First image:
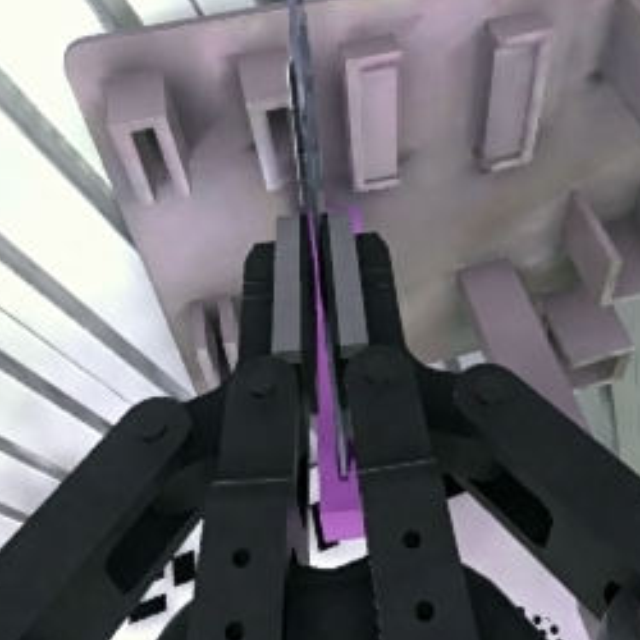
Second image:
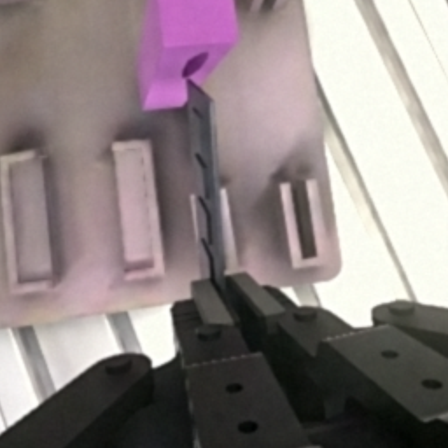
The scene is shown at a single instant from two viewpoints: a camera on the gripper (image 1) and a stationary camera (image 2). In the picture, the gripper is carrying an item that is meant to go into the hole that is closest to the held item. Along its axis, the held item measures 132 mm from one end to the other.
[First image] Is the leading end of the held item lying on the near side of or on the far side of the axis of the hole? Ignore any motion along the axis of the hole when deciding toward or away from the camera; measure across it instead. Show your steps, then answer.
The first image: leading end at (343, 434), hole at (342, 425)
The second image: leading end at (198, 88), hole at (193, 66)
Let g be the gap along the axis, d the offset away from the first image's camera, and s the offset to the right in the first image
s ≈ 0.0 mm
In the first image it looks -2.4 mm out along the axis: 0.42 g + 0.91 d = -2.4
In the second image it looks 6.1 mm out along the axis: 0.98 g + 0.21 d - 0.03 s = 6.1
Solving: g = 7.5 mm, d = -6.1 mm
Final answer: near side
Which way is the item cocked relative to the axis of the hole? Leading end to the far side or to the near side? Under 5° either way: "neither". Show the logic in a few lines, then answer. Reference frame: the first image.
Leading end at (343, 434)
50 mm back along its center line: (327, 277)
If it were straight, that would be at (332, 336)
The difference has a component of 68.1 px to the far side
At about 3.61 px/mm, that's 68.1 / 3.61 = 18.9 mm
Its tail end leans asin(18.9 / 50) = 22° that way, so its leading end points to the near side
Final answer: near side
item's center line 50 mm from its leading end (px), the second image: (209, 254)
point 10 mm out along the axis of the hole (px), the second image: (197, 101)
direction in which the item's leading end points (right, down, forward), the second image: [-0.06, -0.96, -0.26]
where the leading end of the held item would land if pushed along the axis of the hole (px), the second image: (195, 61)
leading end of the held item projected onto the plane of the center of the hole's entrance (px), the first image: (345, 446)
